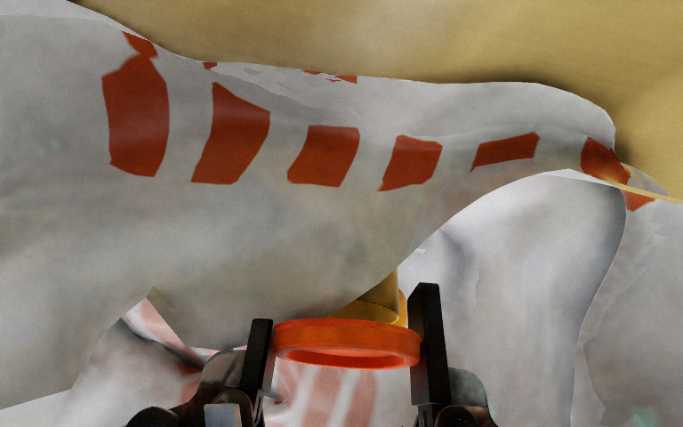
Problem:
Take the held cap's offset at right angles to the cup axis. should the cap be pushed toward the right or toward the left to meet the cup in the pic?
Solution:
toward the left

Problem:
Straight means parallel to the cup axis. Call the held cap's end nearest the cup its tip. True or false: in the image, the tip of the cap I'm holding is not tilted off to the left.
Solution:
False

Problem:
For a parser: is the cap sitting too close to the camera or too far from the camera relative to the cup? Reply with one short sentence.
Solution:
It is too close to the camera.

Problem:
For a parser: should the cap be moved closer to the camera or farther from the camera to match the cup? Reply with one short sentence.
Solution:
It should be moved farther from the camera.

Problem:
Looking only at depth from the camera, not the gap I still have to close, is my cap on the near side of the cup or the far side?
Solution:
It's on the near side.
